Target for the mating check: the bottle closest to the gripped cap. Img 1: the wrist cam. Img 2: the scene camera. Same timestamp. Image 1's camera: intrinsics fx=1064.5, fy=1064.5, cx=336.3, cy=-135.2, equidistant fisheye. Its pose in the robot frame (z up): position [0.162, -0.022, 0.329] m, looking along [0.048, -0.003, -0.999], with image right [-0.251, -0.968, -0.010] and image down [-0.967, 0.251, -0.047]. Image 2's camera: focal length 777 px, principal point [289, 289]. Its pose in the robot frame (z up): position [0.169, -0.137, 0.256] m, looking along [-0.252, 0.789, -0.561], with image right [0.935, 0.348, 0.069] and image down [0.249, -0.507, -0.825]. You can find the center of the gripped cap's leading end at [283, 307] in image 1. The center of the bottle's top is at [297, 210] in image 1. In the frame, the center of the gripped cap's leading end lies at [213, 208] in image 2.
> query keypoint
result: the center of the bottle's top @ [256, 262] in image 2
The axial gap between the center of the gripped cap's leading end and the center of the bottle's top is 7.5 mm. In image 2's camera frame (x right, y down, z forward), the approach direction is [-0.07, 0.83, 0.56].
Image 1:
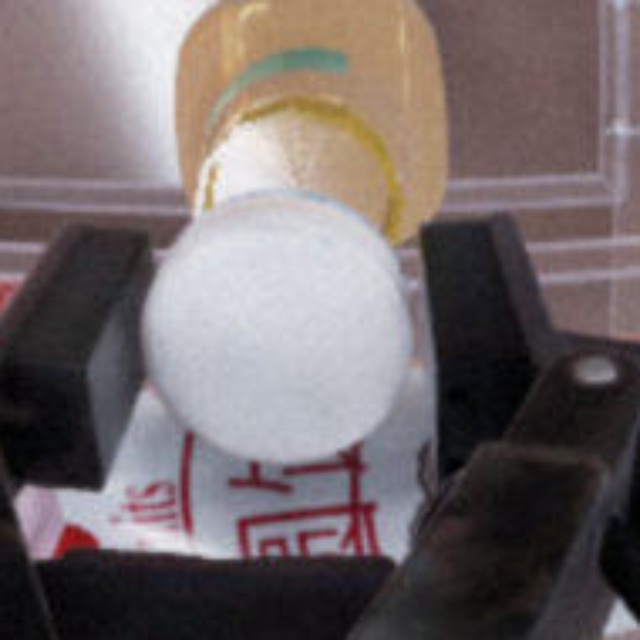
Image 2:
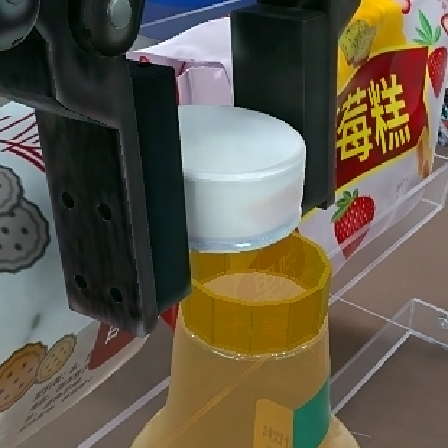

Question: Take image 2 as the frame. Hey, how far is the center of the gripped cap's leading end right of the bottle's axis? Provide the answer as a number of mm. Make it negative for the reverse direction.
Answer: -9.8
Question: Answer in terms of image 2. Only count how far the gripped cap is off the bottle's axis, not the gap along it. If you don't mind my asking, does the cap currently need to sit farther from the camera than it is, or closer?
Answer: closer
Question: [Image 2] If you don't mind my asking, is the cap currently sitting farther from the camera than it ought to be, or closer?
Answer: farther
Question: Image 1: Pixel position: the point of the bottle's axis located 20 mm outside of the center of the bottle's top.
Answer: [291, 249]
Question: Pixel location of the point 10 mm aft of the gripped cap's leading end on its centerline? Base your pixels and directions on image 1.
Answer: [278, 331]
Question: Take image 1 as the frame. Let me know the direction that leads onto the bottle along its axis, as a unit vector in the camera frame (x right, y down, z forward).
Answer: [0.01, 0.05, 1.00]
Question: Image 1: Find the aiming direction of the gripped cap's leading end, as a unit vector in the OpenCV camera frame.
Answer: [0.02, 0.06, 1.00]
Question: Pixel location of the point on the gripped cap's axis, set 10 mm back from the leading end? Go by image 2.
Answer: [214, 166]
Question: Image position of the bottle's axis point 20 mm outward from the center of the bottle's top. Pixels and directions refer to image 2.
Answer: [260, 178]
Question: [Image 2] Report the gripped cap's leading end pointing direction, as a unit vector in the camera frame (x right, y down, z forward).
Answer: [-0.09, 0.83, 0.56]
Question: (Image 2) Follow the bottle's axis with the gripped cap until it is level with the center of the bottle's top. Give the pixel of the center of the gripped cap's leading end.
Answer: [212, 237]
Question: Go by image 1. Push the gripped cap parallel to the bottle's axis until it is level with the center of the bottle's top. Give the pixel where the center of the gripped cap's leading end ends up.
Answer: [286, 291]
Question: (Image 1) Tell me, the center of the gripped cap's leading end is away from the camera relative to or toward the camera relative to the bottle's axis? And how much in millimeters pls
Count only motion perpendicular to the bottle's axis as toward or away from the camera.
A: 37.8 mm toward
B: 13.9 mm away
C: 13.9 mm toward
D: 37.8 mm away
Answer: B
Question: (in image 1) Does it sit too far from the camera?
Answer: Yes.
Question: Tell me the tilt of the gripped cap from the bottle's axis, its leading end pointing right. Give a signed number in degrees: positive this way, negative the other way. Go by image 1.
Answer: +1
